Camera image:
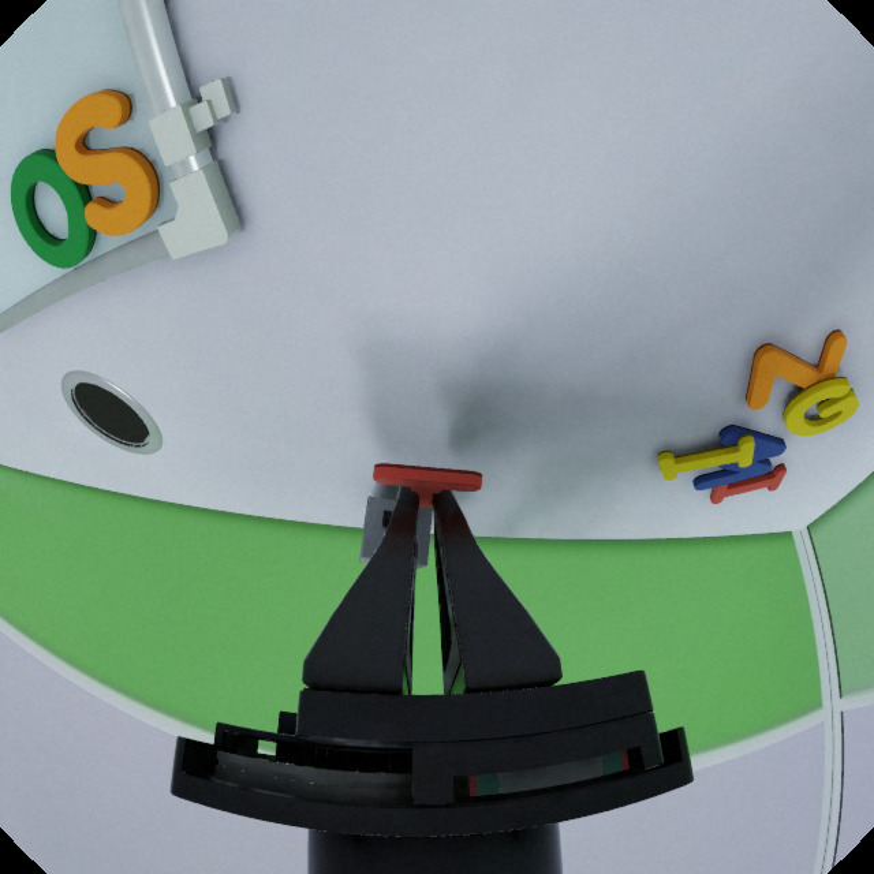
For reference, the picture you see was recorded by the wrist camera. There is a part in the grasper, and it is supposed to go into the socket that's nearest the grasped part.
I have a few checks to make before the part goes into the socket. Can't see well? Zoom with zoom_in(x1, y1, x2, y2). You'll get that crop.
zoom_in(340, 430, 480, 570)
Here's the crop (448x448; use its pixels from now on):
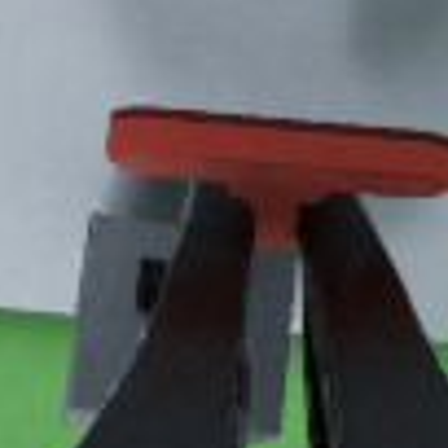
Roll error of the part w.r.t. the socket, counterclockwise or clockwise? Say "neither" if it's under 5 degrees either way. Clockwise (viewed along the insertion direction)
neither
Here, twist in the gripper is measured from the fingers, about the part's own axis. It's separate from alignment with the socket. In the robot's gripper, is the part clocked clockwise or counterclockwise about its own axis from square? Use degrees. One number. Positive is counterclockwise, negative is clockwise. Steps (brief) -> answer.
Across its leading end, its midline runs from (245, 230) to (303, 236)
Square in the fingers, that would run from (245, 233) to (303, 233)
So it's rolled about 5° clockwise
So: -5
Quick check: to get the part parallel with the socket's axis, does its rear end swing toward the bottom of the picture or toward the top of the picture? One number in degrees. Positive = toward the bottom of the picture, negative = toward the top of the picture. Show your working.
Leading end at (274, 233)
30 mm back along its center line: (276, 177)
If it were straight, that would be at (333, 166)
The difference has a component of 12.4 px toward the bottom of the picture
At about 9.97 px/mm, that's 12.4 / 9.97 = 1.2 mm
Its rear end leans asin(1.2 / 30) = 2° that way, so its leading end points toward the top of the picture
So: -2
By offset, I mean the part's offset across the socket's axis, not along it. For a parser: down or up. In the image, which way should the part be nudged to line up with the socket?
down
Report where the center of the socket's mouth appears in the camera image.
(186, 291)
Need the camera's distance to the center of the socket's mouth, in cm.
17.1 cm
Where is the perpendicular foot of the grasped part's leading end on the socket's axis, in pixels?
(206, 264)
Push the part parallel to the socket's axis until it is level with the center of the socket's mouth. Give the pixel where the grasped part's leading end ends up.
(247, 263)
